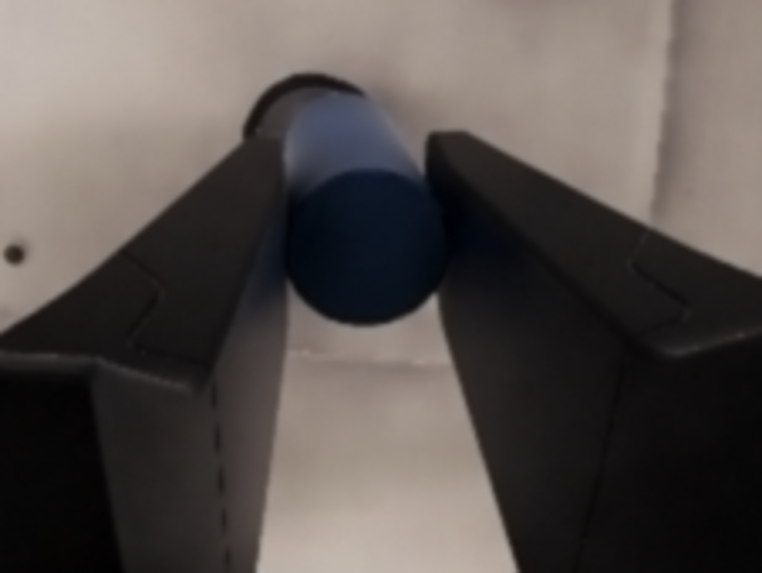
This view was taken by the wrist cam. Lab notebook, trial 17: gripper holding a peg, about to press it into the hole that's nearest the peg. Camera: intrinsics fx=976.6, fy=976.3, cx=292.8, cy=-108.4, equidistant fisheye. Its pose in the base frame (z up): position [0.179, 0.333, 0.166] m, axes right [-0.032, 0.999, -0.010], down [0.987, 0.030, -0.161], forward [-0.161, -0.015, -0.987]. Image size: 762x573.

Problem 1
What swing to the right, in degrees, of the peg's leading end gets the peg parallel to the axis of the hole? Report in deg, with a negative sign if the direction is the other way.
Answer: 1
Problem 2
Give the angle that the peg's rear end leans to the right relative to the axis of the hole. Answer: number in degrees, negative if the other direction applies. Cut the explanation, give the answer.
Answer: 1
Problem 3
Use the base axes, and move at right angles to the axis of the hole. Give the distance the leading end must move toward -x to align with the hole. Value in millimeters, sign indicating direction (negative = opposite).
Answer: -1.0
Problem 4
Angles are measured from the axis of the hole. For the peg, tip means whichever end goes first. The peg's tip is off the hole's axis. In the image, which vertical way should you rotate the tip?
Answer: Down
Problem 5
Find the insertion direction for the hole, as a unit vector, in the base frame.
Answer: [0.00, 0.00, -1.00]
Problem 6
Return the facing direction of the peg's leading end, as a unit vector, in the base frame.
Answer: [-0.11, -0.02, -0.99]
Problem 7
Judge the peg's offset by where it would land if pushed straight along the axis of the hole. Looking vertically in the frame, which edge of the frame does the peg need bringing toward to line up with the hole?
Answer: The bottom edge
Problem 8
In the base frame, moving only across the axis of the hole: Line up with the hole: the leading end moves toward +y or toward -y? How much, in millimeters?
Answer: -y, 3.8 mm
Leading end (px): x=341, y=146
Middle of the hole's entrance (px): x=314, y=145
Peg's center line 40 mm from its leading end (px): x=361, y=225
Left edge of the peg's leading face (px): x=285, y=147
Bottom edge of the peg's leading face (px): x=341, y=200
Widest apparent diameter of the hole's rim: 119 px
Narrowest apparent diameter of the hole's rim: 116 px
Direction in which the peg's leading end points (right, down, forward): [0.00, 0.05, 1.00]
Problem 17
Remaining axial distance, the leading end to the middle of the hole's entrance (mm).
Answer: Hard to tell from nearly end-on: probably 0 to 16 mm. A side view would help.
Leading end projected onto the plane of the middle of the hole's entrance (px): x=339, y=140
